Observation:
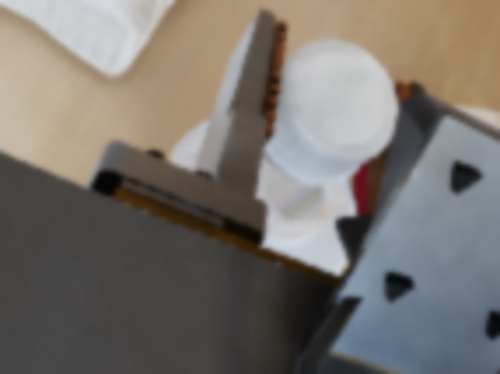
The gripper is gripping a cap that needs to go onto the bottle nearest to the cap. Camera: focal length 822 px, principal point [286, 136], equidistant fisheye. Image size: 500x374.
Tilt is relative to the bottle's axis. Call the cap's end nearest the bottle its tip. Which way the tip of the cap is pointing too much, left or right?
It points too much to the left.
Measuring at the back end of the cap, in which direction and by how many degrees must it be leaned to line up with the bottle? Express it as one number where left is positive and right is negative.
+6.0°
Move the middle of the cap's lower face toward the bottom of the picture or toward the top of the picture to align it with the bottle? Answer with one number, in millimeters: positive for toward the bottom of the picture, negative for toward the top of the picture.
+9.8
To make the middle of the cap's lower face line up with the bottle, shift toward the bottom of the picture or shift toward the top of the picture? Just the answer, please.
down
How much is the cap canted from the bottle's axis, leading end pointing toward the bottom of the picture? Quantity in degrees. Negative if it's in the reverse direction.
+0.9
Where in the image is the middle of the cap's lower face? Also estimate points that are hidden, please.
[309, 122]
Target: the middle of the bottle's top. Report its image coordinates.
[301, 180]
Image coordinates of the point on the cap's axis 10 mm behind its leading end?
[329, 108]
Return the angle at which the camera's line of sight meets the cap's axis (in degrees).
32.0
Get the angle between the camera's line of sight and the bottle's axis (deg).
24.0
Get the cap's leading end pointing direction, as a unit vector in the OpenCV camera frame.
[-0.41, 0.29, 0.86]
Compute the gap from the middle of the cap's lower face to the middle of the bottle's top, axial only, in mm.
14.3
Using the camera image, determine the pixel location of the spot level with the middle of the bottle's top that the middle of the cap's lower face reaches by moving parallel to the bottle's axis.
[289, 140]
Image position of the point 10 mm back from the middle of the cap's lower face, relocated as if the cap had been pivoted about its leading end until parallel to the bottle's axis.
[325, 108]
